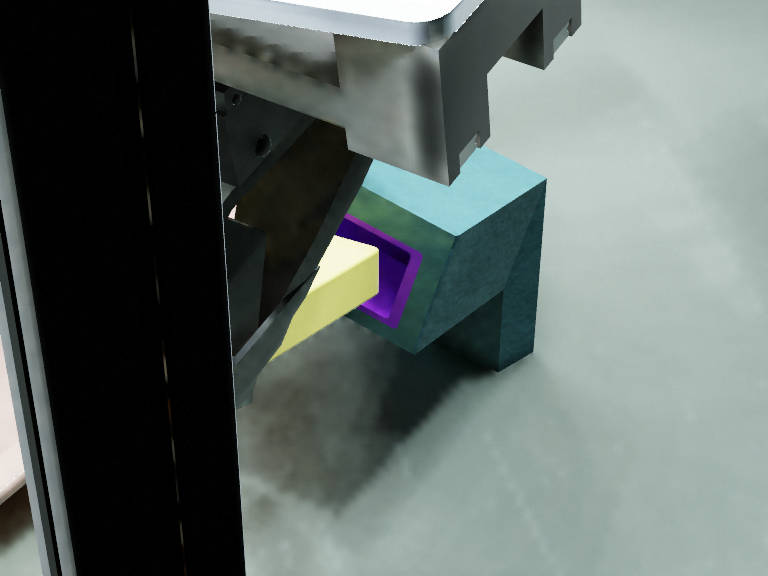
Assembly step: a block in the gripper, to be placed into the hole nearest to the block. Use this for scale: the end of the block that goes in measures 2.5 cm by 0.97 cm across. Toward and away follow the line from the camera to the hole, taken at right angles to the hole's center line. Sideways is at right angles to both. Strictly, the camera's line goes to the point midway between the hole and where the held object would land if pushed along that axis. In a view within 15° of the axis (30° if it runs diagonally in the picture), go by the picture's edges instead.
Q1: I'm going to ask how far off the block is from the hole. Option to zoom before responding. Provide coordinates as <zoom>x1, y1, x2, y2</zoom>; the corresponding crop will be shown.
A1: <zoom>210, 120, 490, 400</zoom>
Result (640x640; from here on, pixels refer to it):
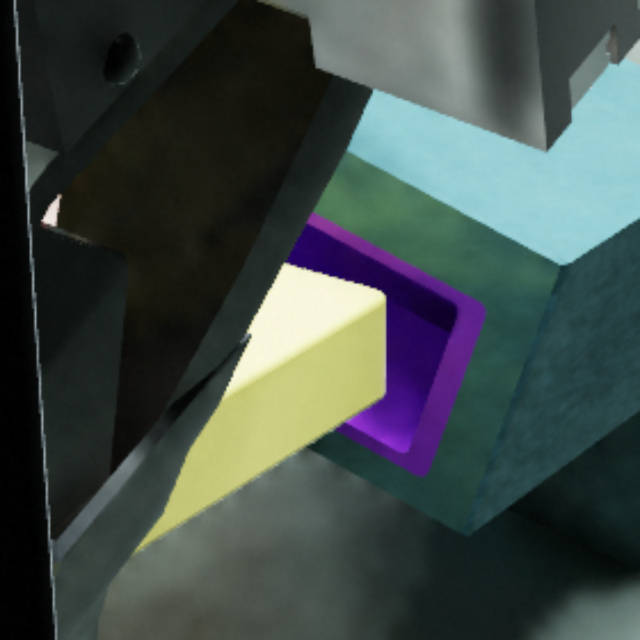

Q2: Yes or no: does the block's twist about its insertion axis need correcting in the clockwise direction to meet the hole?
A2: Yes

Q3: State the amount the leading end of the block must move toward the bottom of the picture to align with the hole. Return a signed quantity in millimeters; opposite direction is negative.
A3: -0.1
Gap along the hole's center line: 2.5 mm
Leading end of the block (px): [272, 309]
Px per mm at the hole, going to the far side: 9.6
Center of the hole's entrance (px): [284, 300]
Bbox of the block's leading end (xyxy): [155, 224, 393, 396]
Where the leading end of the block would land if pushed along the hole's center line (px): [286, 301]

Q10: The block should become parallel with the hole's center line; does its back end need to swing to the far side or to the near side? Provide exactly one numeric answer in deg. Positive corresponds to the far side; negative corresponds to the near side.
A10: -8
